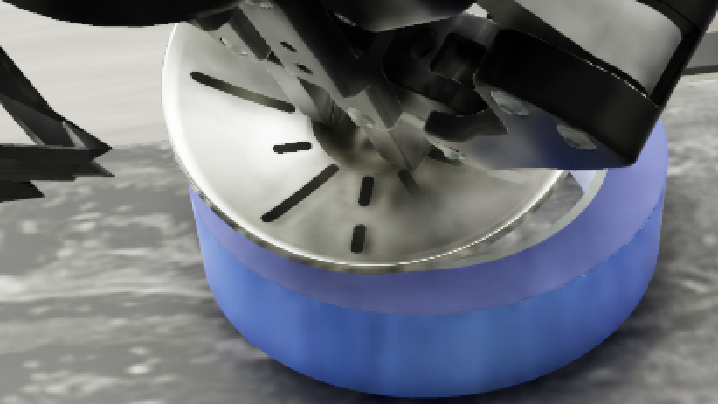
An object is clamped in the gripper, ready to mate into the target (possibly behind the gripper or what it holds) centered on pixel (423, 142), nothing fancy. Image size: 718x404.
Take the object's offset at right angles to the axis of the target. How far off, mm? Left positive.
9.1 mm
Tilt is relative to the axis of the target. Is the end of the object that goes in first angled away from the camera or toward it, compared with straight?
away
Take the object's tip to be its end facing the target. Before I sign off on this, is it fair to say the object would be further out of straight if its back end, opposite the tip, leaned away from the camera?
No
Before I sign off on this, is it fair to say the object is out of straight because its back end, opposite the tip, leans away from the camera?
No
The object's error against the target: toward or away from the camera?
Toward
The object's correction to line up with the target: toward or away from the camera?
Away
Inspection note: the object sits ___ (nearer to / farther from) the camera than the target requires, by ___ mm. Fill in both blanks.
Nearer to, 11.9 mm
